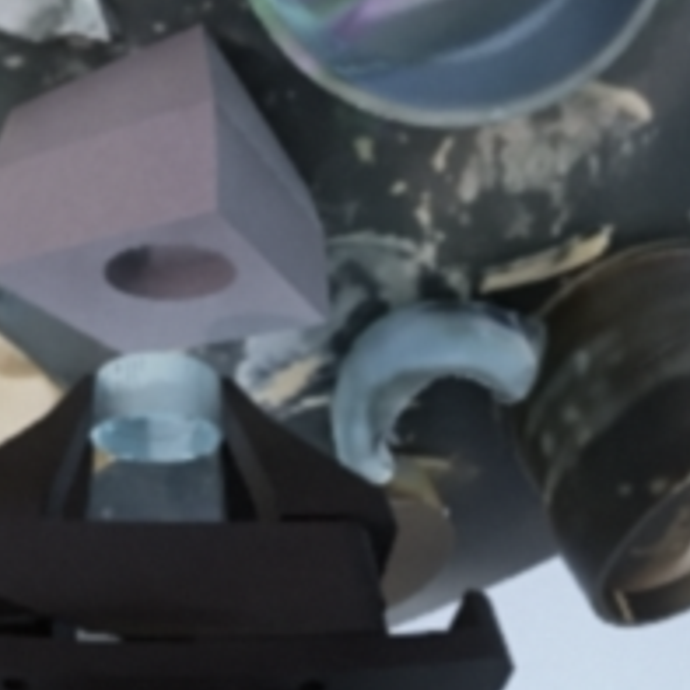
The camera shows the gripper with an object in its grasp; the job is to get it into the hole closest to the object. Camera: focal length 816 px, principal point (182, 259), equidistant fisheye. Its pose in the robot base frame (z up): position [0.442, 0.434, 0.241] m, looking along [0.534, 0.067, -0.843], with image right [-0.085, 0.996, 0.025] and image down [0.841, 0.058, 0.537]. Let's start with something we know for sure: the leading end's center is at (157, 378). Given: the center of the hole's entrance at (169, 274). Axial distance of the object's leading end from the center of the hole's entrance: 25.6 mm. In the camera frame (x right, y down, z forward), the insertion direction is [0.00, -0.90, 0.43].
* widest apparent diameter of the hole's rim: 134 px
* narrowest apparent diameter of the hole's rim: 56 px
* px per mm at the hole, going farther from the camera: 1.7
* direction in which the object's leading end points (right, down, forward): [-0.01, -0.83, 0.56]
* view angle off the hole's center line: 65 degrees
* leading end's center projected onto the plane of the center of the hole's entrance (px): (158, 283)
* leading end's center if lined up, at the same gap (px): (169, 371)

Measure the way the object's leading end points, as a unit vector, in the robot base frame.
[-0.39, -0.02, -0.92]

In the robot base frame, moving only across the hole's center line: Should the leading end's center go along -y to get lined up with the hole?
no

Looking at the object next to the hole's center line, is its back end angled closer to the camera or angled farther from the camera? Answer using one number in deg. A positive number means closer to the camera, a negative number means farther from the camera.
9

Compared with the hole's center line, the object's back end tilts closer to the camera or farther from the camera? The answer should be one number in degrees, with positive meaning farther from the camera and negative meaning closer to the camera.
-9

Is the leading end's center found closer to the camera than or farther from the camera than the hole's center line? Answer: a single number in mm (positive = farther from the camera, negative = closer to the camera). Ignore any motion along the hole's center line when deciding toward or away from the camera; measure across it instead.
6

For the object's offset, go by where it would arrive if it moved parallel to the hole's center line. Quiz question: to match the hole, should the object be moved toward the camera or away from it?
Toward it
